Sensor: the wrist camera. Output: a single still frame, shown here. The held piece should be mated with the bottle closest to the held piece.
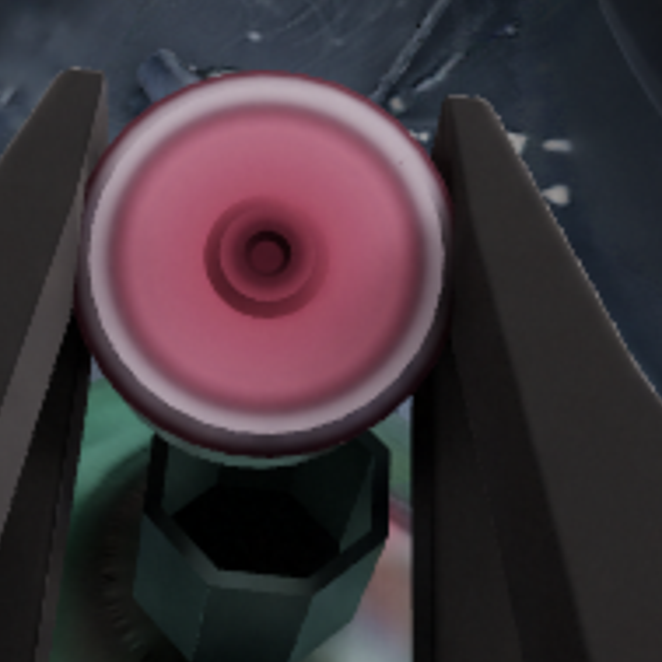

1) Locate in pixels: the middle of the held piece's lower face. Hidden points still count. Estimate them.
(257, 300)

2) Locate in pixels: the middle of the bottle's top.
(270, 482)

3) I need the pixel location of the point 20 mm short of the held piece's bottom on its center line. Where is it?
(267, 256)

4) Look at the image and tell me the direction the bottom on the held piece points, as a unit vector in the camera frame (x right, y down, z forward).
[-0.01, 0.32, 0.95]

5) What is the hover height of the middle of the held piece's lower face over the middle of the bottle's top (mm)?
10.8 mm

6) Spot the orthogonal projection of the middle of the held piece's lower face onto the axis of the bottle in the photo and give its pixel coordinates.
(288, 414)

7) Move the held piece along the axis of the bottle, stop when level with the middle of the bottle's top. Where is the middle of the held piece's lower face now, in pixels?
(243, 373)

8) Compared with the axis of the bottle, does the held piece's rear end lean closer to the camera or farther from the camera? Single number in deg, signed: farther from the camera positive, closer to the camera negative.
-26

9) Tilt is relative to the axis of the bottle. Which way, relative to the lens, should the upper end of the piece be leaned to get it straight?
Away from the lens

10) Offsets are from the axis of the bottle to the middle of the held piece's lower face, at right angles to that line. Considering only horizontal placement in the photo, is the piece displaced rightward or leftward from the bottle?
It's displaced leftward.

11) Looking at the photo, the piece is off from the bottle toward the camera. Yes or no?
No

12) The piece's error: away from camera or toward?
Away from the camera.
